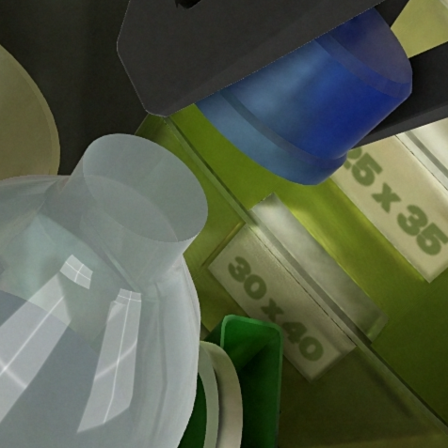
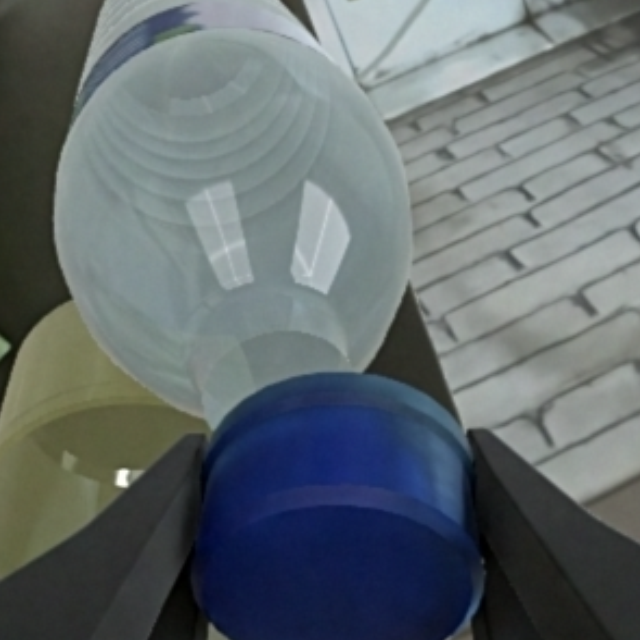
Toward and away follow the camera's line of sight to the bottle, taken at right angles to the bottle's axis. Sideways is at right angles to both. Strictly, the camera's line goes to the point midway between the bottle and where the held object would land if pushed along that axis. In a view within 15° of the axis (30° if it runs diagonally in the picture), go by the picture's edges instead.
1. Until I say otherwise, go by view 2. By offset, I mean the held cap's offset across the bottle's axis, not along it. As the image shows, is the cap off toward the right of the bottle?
Yes

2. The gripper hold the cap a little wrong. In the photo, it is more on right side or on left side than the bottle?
Right side

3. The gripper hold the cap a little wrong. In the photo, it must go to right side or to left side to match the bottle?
Left side

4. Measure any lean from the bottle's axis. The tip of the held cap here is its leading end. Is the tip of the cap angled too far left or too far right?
Too far right

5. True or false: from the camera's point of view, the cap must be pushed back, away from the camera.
True

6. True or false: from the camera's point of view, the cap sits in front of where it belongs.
True
